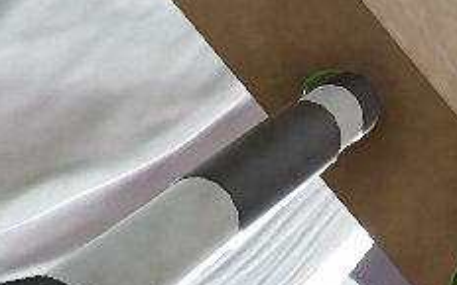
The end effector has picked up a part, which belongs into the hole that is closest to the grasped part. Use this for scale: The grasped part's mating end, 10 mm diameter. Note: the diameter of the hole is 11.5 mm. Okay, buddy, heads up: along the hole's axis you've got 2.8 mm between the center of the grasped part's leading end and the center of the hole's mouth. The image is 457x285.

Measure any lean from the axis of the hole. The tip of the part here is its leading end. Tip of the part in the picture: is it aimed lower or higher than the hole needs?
lower
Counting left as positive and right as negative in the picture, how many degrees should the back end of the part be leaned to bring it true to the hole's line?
-3°
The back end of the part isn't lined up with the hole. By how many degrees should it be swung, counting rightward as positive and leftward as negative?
+3°
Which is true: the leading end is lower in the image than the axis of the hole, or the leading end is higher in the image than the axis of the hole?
Higher
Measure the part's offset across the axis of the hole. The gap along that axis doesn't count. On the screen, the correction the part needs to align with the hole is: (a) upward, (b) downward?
(b) downward
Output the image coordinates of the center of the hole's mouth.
(336, 107)
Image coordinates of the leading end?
(350, 101)
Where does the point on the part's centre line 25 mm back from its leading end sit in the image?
(282, 154)
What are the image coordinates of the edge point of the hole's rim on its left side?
(301, 103)
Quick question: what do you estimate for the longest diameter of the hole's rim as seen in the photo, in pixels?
75
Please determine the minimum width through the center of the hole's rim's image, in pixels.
65
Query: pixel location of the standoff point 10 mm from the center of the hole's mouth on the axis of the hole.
(315, 132)
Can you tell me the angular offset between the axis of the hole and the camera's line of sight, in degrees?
28
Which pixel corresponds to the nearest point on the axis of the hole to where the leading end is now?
(331, 114)
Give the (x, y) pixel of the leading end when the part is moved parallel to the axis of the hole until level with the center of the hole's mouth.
(356, 95)
